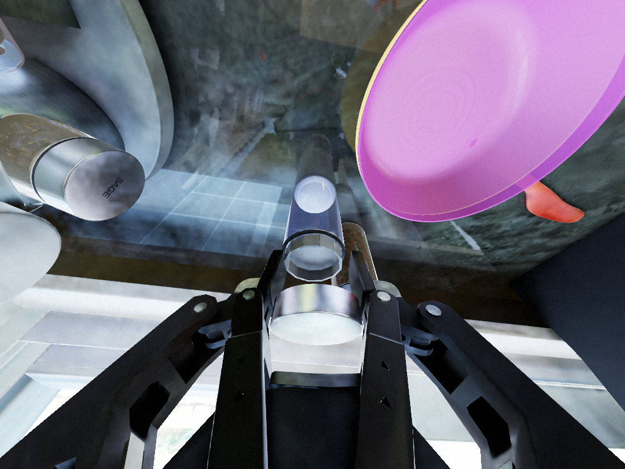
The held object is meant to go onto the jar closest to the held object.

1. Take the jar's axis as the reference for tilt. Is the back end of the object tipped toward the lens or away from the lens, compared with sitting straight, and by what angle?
Away from the lens, 2°

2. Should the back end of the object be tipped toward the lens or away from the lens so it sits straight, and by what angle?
Toward the lens, 2°

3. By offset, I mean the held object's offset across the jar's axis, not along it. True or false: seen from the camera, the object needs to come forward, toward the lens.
False

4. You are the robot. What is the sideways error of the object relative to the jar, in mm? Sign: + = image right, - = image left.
+2.2 mm

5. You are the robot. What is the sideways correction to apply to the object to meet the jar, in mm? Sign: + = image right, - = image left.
-2.2 mm

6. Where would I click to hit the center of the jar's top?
(313, 265)

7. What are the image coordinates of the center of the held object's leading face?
(316, 305)

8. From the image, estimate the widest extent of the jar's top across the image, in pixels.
58

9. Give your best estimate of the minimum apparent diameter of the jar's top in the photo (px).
36

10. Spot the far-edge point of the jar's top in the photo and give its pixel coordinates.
(313, 281)

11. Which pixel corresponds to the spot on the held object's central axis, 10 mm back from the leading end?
(316, 326)

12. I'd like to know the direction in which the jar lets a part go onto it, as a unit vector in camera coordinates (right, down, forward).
[0.02, -0.67, 0.74]

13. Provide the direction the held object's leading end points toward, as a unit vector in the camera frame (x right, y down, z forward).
[0.03, -0.69, 0.72]

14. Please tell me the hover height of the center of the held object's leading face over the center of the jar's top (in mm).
28.5

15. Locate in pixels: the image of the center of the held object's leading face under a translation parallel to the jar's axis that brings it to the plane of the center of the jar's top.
(316, 262)
